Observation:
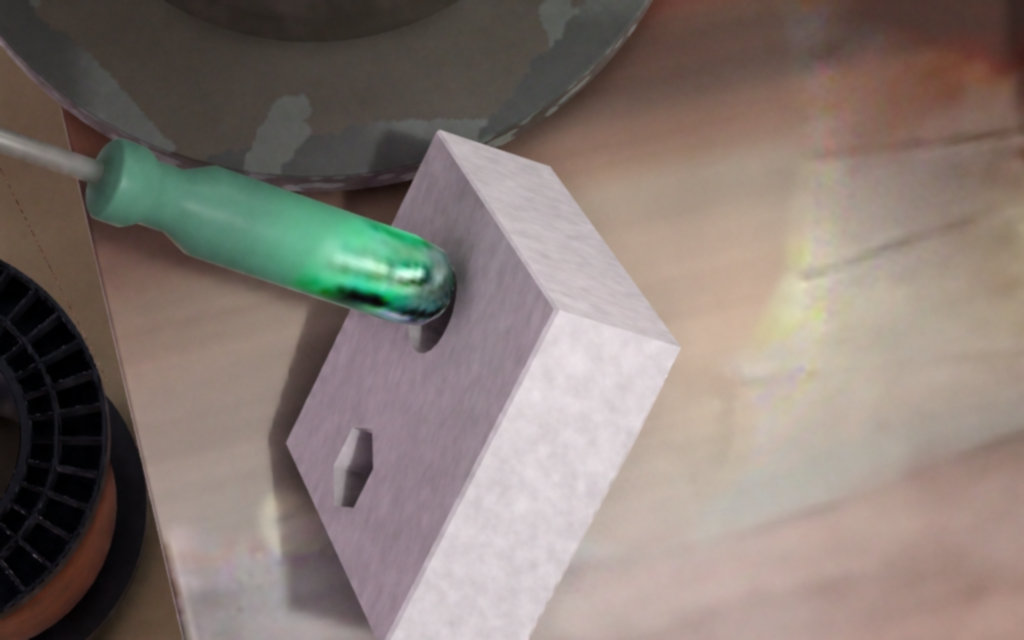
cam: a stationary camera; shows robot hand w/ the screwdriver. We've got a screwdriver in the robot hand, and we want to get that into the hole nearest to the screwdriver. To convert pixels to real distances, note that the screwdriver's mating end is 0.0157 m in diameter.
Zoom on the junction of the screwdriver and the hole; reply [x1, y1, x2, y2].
[110, 10, 590, 490]
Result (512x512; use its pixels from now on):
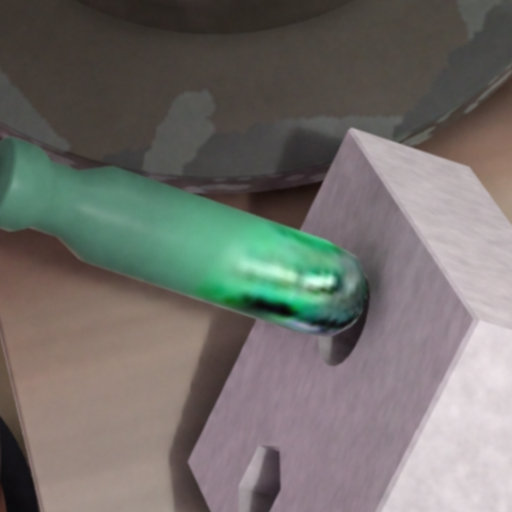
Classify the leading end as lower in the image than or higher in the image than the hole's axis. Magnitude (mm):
higher, 3.1 mm
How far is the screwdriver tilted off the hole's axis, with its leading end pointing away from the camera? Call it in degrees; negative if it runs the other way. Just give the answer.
+3
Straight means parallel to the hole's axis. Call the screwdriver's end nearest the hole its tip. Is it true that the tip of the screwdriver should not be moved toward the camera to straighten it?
No
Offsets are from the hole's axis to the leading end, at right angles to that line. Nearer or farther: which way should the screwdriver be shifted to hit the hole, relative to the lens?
Farther
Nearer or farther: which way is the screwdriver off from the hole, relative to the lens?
Nearer
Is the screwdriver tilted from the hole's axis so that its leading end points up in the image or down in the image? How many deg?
down, 1 deg
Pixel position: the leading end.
[351, 299]
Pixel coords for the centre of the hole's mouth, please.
[343, 317]
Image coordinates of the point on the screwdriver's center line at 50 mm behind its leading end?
[82, 209]
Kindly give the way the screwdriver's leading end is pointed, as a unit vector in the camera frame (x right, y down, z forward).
[0.82, 0.27, 0.50]
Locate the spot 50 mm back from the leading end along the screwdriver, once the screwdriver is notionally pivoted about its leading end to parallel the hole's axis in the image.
[74, 215]
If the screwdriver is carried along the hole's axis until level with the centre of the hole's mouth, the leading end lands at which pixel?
[362, 302]
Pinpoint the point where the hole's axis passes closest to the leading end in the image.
[332, 313]
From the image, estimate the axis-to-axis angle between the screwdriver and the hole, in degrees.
3 deg
